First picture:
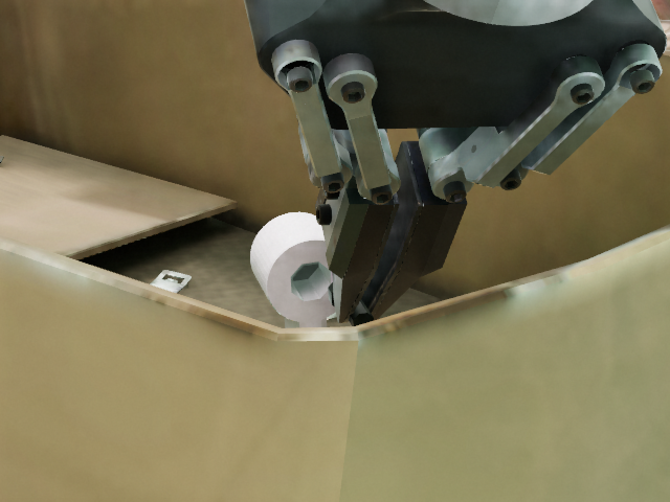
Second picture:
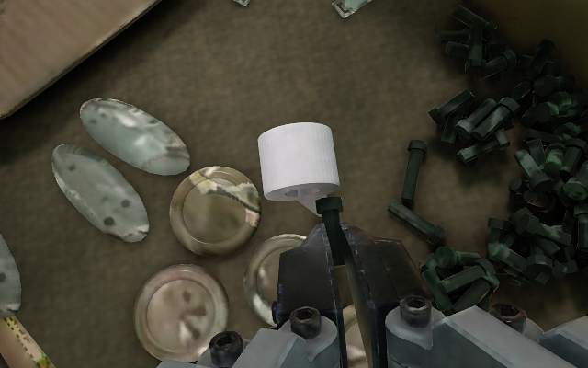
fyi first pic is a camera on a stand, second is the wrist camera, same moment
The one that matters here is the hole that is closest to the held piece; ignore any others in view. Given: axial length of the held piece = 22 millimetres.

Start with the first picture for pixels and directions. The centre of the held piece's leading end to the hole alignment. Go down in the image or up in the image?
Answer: up
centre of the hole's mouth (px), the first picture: (311, 281)
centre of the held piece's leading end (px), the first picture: (343, 291)
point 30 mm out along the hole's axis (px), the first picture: (340, 329)
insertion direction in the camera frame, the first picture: [-0.26, -0.40, 0.88]
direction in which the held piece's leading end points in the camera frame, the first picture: [-0.24, -0.37, 0.90]
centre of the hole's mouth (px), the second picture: (302, 192)
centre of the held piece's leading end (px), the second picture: (328, 199)
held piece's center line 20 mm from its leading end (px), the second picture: (336, 261)
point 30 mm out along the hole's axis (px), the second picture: (314, 286)
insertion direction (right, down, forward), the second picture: [-0.12, -0.97, 0.23]
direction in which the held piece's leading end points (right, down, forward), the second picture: [-0.10, -0.96, 0.26]
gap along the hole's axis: 3.3 mm
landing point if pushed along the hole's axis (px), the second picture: (327, 190)
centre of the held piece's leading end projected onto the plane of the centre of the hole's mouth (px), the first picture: (340, 286)
